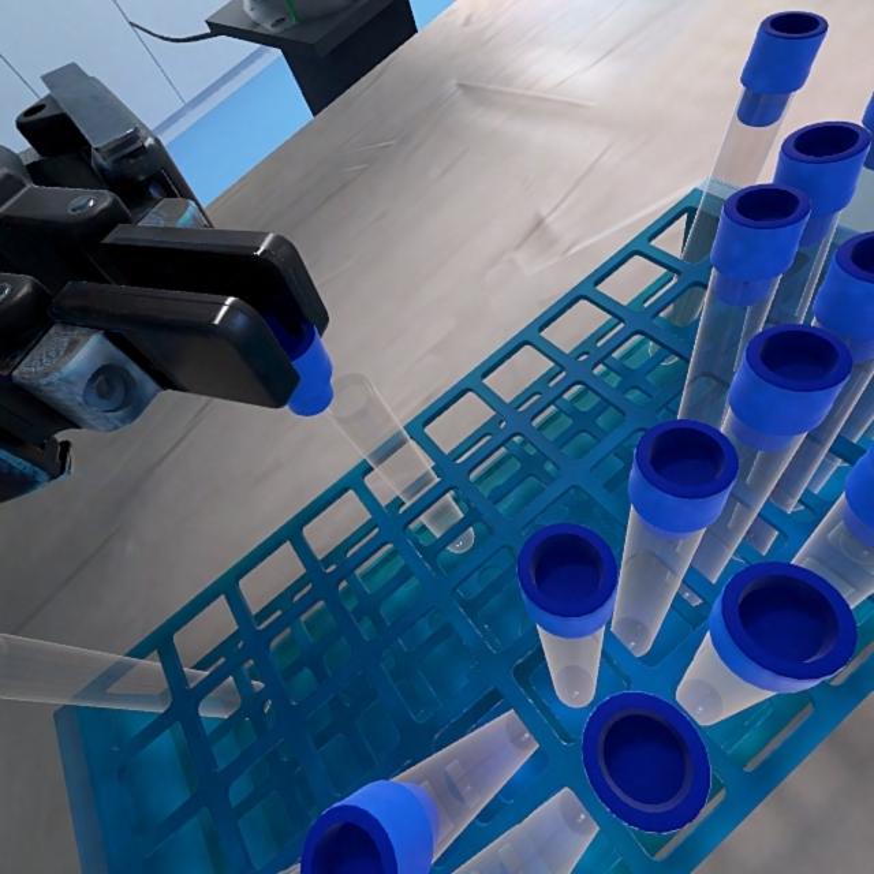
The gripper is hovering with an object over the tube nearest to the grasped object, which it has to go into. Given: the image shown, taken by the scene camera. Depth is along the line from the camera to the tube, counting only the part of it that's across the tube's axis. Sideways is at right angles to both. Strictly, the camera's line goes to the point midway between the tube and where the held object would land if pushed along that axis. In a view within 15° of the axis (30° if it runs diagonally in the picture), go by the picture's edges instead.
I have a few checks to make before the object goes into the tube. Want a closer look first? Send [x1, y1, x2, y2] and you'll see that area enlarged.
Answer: [200, 270, 380, 450]
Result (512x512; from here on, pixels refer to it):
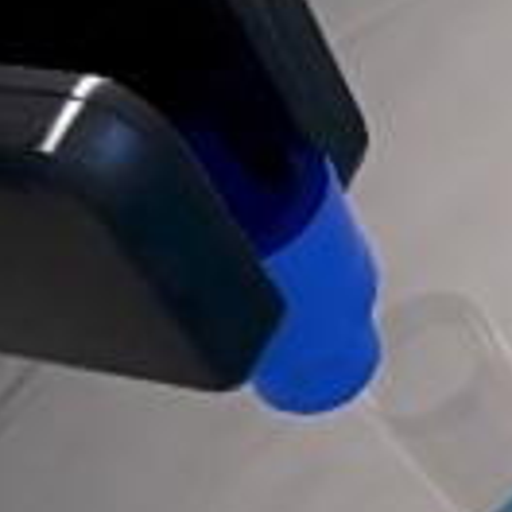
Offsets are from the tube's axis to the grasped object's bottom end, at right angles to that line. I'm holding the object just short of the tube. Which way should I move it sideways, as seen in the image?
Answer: Right.
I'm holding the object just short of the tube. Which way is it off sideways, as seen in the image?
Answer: Left.
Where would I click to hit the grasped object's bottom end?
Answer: (318,364)
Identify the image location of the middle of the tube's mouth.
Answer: (419,358)
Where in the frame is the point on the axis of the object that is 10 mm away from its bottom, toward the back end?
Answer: (273,279)
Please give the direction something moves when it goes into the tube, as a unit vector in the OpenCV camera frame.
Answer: [0.29, 0.47, 0.83]
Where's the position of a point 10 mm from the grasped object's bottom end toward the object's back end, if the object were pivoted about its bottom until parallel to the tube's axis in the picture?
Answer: (246,285)
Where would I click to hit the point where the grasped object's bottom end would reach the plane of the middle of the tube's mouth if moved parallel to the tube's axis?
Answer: (329,377)
